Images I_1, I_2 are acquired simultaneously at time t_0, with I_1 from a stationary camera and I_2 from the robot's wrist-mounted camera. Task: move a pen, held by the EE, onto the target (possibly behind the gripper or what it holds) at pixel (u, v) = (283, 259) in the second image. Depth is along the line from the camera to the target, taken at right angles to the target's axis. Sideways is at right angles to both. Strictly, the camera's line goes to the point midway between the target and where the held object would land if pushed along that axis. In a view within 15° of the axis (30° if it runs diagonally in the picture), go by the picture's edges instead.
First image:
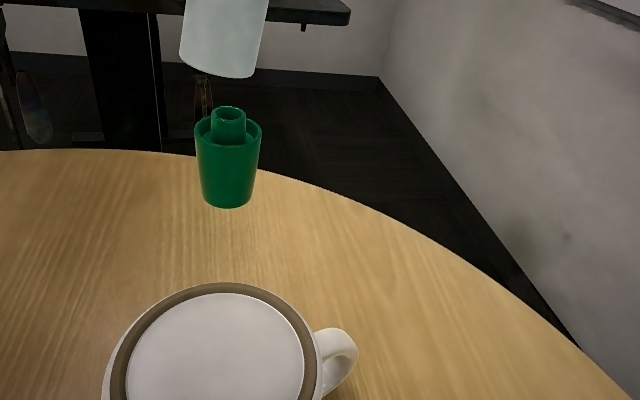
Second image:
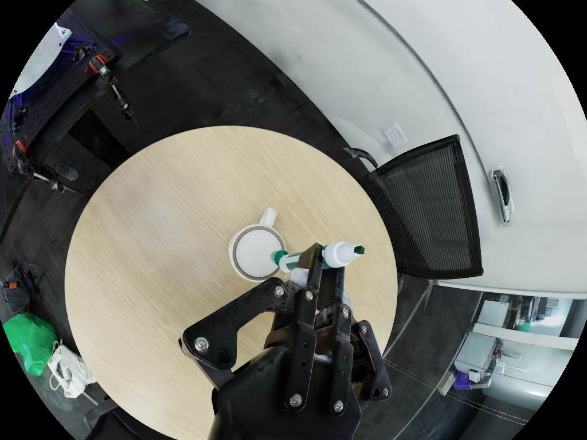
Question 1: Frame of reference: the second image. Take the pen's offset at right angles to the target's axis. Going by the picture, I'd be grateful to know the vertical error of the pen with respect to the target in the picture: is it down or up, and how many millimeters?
Down, 3.6 mm

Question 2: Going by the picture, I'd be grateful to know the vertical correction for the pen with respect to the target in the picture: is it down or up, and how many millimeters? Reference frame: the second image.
Up, 3.6 mm

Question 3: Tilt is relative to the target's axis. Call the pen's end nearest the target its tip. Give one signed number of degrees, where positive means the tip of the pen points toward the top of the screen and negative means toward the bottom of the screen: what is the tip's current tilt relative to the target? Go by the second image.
-11
